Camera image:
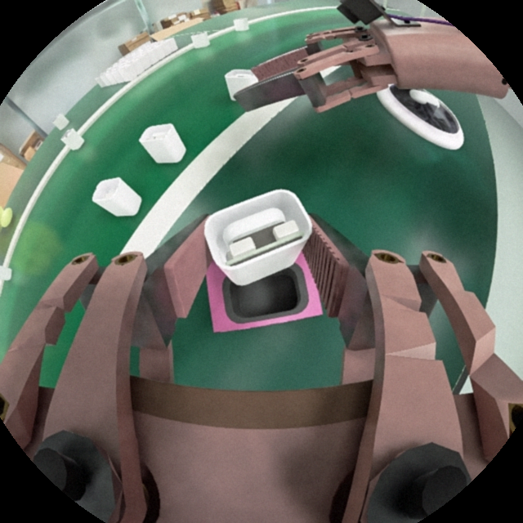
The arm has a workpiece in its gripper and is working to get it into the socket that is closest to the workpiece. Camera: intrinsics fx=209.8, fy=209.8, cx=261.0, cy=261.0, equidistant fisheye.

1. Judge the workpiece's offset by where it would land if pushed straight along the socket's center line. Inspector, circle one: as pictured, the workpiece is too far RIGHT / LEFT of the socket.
Left
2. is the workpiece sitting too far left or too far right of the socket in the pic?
too far left
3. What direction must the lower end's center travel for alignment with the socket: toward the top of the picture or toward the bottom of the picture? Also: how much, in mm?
21 mm down
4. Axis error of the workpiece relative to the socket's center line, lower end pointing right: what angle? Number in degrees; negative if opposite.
-5
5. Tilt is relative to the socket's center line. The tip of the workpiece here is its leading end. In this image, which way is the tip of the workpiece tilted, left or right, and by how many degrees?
Left, 5 degrees
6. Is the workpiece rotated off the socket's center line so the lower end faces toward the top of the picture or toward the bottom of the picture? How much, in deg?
1° down
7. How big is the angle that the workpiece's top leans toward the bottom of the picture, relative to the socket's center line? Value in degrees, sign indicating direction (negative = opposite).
-1
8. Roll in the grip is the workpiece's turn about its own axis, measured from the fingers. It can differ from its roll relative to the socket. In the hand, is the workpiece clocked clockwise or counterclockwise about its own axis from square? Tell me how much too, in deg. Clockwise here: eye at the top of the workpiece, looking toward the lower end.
23° counterclockwise
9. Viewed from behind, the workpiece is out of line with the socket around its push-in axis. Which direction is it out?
Counterclockwise
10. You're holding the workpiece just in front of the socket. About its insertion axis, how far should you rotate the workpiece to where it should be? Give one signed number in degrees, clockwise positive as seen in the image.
+13°
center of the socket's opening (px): (264, 292)
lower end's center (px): (259, 257)
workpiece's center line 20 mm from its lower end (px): (259, 246)
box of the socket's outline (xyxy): [229, 267, 300, 317]
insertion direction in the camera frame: [0.10, 0.24, 0.97]
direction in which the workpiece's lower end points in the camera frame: [0.01, 0.26, 0.96]
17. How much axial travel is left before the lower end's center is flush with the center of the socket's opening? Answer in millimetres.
Hard to tell from nearly end-on: roughly 2 to 17 mm. A look from the side would help.
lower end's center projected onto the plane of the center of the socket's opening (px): (261, 261)
